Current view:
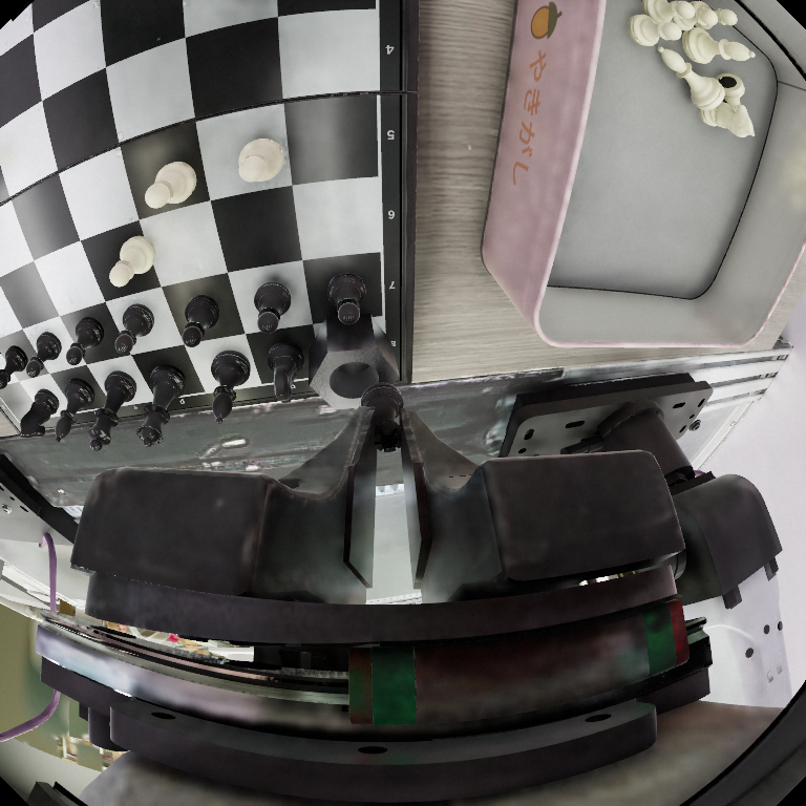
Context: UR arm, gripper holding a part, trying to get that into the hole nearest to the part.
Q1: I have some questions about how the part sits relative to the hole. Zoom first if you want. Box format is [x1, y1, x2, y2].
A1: [290, 330, 480, 520]
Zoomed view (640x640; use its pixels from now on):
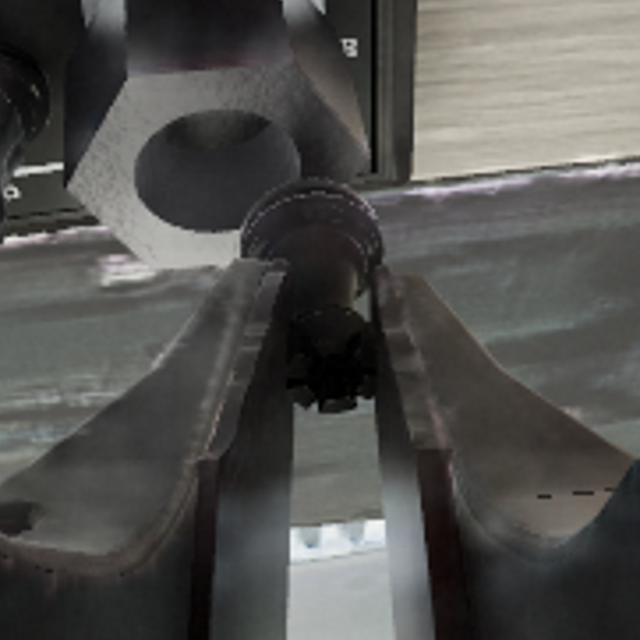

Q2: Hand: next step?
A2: Tilt the part's rear end 11 degrees to the far side, pivoting on its leading end. Shift the part 10.3 mm left and 6.1 mm to the near side. Then push it straight in.
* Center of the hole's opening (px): x=217, y=173
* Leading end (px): x=308, y=234
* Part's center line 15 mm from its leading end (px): x=322, y=308
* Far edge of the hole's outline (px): x=227, y=231
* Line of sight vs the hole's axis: 43 degrees
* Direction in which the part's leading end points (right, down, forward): [-0.15, -0.58, 0.80]
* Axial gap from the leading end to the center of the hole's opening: 6.9 mm
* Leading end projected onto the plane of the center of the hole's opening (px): x=302, y=196
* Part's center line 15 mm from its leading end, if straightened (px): x=325, y=325
